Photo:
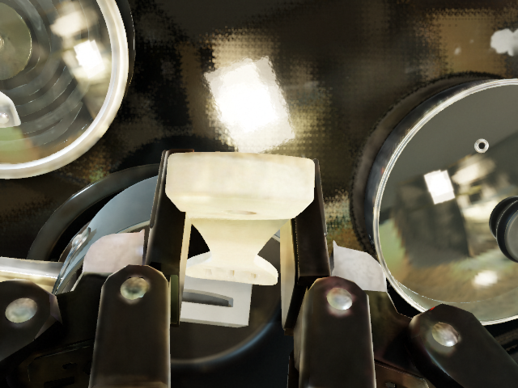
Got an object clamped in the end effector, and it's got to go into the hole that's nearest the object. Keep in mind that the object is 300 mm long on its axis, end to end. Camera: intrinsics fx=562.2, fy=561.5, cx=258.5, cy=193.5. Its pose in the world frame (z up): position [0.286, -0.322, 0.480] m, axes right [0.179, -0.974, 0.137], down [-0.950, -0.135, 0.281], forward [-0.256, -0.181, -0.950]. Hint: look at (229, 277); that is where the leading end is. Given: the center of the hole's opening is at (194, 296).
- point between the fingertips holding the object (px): (237, 183)
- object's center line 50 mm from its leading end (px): (230, 271)
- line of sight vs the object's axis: 3.8°
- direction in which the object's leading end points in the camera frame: [-0.06, 0.21, 0.98]

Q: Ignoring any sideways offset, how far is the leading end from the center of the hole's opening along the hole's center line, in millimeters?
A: Hard to tell when looking along the axis: roughly 0 to 27 mm. A look from the side would settle it.
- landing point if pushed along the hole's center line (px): (228, 277)
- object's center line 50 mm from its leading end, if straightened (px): (243, 267)

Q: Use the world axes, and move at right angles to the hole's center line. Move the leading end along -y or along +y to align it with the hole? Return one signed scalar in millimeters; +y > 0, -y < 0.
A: 22.5

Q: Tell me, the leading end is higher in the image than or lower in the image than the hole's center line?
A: higher

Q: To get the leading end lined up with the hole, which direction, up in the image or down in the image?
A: down

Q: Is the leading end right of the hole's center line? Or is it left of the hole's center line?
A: right

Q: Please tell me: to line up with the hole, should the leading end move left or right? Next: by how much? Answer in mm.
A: left, 23.7 mm

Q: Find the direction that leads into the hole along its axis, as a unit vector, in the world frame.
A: [-0.52, 0.00, -0.85]

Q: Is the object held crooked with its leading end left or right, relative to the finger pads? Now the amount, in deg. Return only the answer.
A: right, 1.6°

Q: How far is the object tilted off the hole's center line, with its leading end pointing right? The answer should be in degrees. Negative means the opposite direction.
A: 8.7

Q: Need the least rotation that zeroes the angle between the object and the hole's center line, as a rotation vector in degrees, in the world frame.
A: [7, 4, -4]

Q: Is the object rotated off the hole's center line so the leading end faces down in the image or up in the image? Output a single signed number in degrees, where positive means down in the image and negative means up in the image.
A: -2.9

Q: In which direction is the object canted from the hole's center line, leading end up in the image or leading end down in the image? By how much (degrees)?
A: up, 2.9°
